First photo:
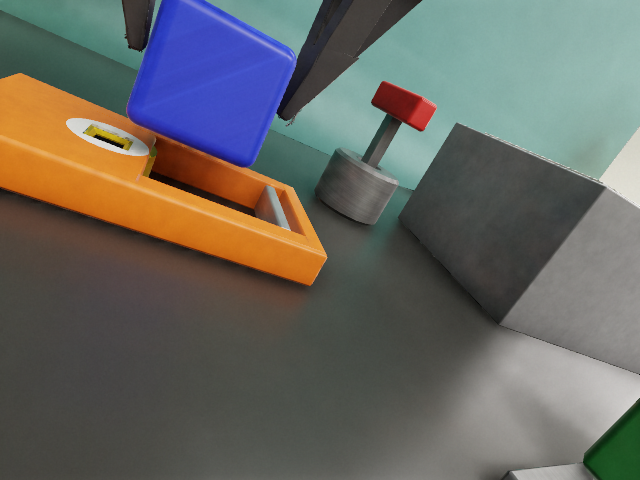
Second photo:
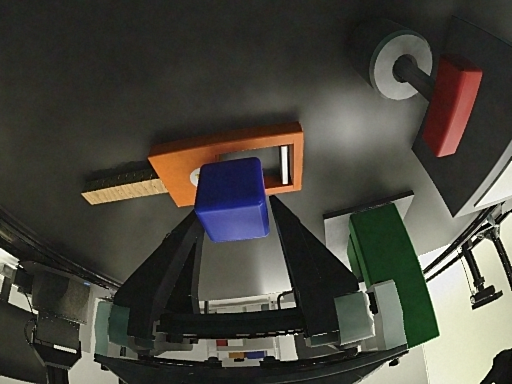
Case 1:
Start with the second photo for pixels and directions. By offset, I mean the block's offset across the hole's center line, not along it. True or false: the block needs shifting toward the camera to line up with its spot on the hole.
False

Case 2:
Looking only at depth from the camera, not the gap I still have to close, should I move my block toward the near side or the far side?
Toward the far side.

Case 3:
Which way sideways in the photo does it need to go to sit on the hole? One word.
right

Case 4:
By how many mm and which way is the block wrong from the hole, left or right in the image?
17.3 mm left

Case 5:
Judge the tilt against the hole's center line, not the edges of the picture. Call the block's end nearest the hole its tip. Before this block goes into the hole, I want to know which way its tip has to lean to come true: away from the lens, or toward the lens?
Toward the lens
